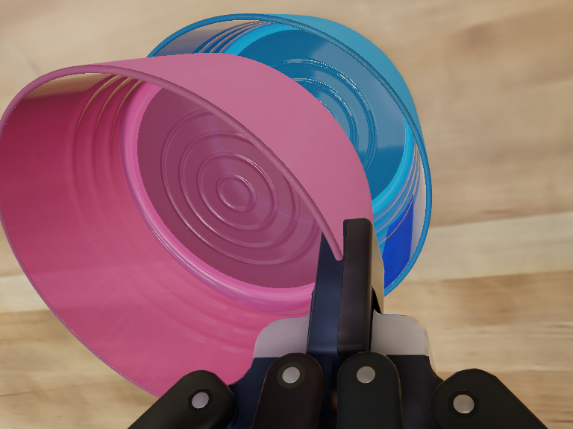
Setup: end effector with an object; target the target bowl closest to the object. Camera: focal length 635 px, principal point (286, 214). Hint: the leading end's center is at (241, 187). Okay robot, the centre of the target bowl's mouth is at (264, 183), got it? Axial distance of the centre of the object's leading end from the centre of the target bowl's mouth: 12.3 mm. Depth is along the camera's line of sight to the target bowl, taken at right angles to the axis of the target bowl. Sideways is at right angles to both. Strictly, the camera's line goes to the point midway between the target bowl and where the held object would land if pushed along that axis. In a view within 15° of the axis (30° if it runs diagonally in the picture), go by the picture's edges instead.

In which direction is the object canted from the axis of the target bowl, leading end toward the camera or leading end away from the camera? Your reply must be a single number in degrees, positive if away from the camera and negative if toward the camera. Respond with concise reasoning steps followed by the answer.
If it were straight, the object would be seen about 38° from end-on
It's seen about 43° from end-on
Its rear end leans 43 - 38 = 5° away from the camera, so its leading end points toward the camera
=> -5
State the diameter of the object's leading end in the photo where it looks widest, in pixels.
280 px
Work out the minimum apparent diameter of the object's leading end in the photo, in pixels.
206 px
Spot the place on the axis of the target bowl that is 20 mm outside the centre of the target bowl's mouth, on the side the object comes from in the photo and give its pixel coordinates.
(242, 211)
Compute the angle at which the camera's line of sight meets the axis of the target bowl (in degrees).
36 deg
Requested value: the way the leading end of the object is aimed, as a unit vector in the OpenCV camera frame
[0.43, -0.52, 0.74]
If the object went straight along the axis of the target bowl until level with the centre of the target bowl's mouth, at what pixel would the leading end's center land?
(255, 171)
